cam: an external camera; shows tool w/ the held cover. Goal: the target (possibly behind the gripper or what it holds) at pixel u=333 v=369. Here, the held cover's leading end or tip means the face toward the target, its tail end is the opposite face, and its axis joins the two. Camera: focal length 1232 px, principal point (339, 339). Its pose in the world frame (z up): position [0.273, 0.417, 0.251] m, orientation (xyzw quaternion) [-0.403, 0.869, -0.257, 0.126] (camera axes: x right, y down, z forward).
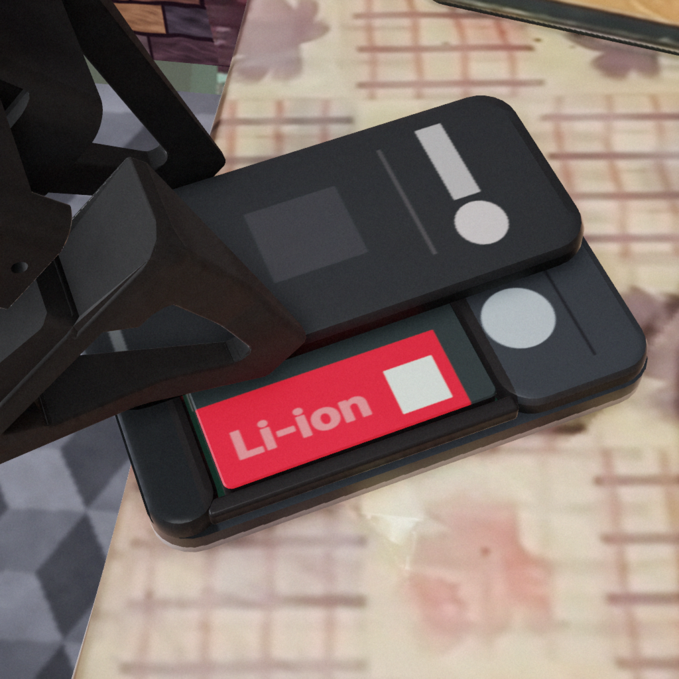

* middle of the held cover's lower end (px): (318, 247)
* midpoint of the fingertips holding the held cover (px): (244, 260)
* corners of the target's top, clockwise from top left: (169, 345), (429, 260), (502, 394), (224, 492)
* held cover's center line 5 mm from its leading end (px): (317, 234)
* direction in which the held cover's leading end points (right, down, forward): [0.02, 0.54, 0.84]
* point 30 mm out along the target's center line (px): (330, 292)
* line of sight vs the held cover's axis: 37.1 degrees
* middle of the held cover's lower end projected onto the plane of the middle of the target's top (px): (318, 254)
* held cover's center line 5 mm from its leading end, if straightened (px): (318, 234)
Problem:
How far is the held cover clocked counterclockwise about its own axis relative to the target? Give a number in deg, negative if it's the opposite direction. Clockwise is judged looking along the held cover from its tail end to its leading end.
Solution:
0.2
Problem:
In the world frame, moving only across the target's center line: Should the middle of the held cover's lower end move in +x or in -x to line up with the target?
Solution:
-x
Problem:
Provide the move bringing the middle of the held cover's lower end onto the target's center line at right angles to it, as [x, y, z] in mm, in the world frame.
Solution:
[-27.2, 18.3, 0.0]
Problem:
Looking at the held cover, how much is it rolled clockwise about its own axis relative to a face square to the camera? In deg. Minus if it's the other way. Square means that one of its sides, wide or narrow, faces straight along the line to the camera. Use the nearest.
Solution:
-18.4
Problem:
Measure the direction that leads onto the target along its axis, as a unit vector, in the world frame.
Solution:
[0.00, 0.00, -1.00]
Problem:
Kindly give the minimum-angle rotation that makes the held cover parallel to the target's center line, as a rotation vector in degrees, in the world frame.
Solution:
[1, 0, 0]
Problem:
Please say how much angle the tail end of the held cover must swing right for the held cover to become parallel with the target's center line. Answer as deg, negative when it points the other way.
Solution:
0.6
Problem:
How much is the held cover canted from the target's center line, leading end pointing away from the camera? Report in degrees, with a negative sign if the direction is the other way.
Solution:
0.5
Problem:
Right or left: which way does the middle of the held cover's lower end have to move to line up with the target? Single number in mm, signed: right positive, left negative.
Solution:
2.3
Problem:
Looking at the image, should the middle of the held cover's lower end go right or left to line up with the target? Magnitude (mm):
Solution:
right, 2.3 mm
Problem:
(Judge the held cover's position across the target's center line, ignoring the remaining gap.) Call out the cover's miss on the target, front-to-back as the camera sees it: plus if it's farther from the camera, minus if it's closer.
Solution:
+32.6 mm
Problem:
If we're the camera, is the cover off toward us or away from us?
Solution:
away from us
